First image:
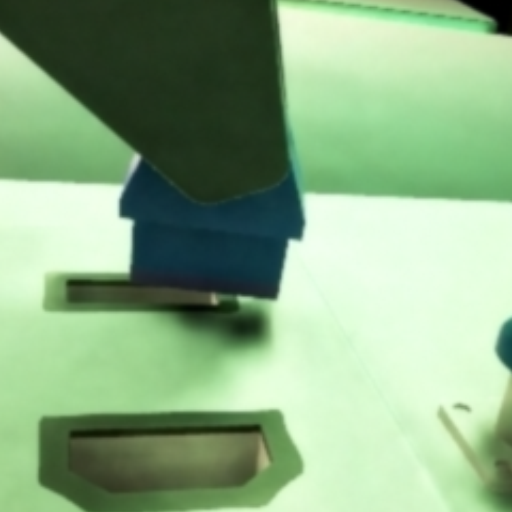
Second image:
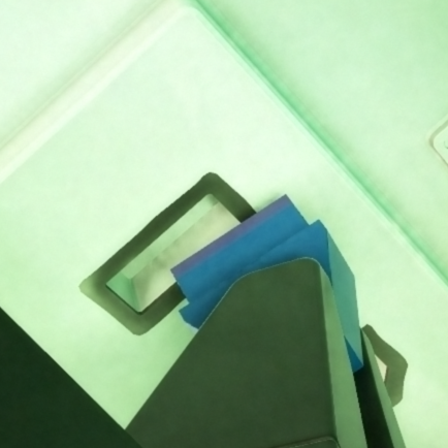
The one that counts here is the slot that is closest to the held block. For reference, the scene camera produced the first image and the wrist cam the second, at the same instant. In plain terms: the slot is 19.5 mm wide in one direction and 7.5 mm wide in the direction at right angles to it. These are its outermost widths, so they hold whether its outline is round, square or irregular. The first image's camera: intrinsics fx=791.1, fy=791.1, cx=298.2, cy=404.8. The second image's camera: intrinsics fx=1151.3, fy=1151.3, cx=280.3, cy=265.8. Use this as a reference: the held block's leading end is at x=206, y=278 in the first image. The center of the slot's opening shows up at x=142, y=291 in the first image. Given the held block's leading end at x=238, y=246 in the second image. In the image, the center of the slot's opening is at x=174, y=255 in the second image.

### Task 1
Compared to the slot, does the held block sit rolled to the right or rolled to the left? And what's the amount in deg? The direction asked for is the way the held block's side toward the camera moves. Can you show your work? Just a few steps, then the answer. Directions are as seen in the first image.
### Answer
Across its leading end, its midline runs from x=132, y=268 to x=277, y=287
Matched to the slot, that would run from x=132, y=275 to x=276, y=280
So it's rolled about 10° to the left
So: left, 10 degrees
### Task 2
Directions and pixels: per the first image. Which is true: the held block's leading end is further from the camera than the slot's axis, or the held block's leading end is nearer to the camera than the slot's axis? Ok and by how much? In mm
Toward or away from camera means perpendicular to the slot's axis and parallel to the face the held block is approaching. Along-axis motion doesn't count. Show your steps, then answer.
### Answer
The first image: leading end at x=206, y=278, slot at x=142, y=291
The second image: leading end at x=238, y=246, slot at x=174, y=255
Let g be the gap along the axis, d the offset away from the first image's camera, and s the offset to the right in the first image
s ≈ 8.0 mm
In the first image it looks 2.0 mm out along the axis: 0.91 g + 0.4 d - 0.02 s = 2.0
In the second image it looks 1.8 mm out along the axis: 0.49 g - 0.83 d - 0.27 s = 1.8
Solving: g = 3.5 mm, d = -2.7 mm
So: nearer, 2.7 mm
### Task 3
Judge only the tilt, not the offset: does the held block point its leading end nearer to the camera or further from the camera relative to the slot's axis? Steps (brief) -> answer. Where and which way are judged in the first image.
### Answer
If it were straight, the held block would be seen about 67° from end-on
It's seen about 57° from end-on
Its tail end leans 67 - 57 = 10° nearer to the camera, so its leading end points further from the camera
So: further
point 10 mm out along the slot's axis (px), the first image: x=143, y=217
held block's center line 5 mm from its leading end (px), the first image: x=209, y=243
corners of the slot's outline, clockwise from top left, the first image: x=65, y=279, x=213, y=281, x=220, y=304, x=64, y=303
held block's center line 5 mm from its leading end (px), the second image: x=251, y=267
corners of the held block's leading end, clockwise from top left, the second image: x=169, y=269, x=285, y=192, x=305, y=225, x=193, y=299
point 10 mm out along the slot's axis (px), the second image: x=187, y=291
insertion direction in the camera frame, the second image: [-0.25, -0.47, 0.85]
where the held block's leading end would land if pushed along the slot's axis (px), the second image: x=233, y=235
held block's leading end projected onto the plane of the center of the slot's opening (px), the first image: x=204, y=303
